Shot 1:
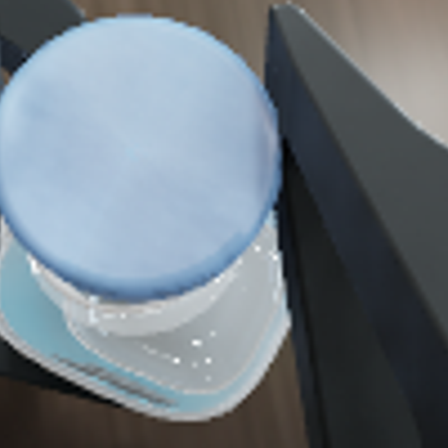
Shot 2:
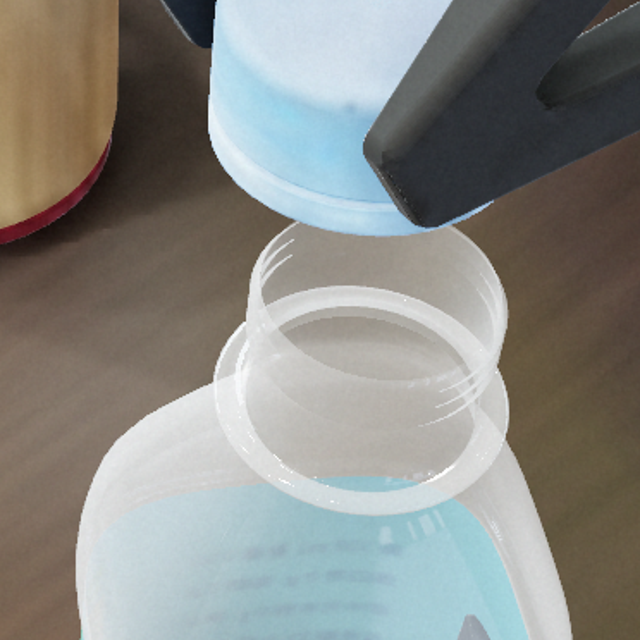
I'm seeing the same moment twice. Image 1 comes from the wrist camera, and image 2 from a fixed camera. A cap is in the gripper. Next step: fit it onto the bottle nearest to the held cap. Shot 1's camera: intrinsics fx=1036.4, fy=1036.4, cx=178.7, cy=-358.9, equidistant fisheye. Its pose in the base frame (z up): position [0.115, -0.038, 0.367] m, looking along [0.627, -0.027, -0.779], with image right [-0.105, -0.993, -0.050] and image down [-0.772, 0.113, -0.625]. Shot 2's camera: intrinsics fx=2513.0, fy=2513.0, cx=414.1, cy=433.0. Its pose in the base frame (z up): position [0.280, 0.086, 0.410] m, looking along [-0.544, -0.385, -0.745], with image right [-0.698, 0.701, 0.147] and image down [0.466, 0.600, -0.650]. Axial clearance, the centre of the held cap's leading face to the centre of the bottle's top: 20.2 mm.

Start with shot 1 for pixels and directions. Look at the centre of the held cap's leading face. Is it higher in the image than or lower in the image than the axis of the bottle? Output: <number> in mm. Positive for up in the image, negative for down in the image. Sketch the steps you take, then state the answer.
Bottom at (137, 174), bottle at (121, 216)
Gap along the axis ≈ 20.2 mm
Pushed straight on, it lands at (150, 198)
Its miss has a component of 18.9 px up in the image
Scale that way ≈ 7.15 px/mm
Offset = 18.9 / 7.15 = 2.6 mm
Final answer: 2.6

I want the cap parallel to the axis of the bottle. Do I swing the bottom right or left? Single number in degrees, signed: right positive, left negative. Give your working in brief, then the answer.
Bottom at (137, 174)
10 mm back along its center line: (135, 159)
If it were straight, that would be at (128, 159)
The difference has a component of 6.5 px right
At about 9.43 px/mm, that's 6.5 / 9.43 = 0.7 mm
Its top leans asin(0.7 / 10) = 4° that way, so its bottom points left
Final answer: 4

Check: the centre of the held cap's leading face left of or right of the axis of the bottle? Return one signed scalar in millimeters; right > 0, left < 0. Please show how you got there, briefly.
Bottom at (137, 174), bottle at (121, 216)
Gap along the axis ≈ 20.2 mm
Pushed straight on, it lands at (150, 198)
Its miss has a component of 28.9 px right
Scale that way ≈ 7.55 px/mm
Offset = 28.9 / 7.55 = 3.8 mm
Final answer: 3.8
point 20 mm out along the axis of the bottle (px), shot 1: (103, 196)
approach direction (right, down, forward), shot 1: [0.05, 0.63, 0.78]
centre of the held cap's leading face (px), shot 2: (365, 134)
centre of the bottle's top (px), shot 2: (382, 292)
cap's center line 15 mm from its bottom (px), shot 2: (379, 9)
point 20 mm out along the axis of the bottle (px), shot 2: (410, 150)
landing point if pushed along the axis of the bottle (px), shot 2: (339, 278)

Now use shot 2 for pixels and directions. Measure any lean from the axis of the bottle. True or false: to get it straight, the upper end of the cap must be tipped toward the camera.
True

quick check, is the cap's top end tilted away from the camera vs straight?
yes

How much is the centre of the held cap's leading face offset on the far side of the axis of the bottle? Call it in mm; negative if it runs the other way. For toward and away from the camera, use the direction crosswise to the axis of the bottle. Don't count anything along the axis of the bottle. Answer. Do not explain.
0.8

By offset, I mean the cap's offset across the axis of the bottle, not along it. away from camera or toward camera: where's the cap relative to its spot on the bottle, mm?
away from camera, 0.8 mm
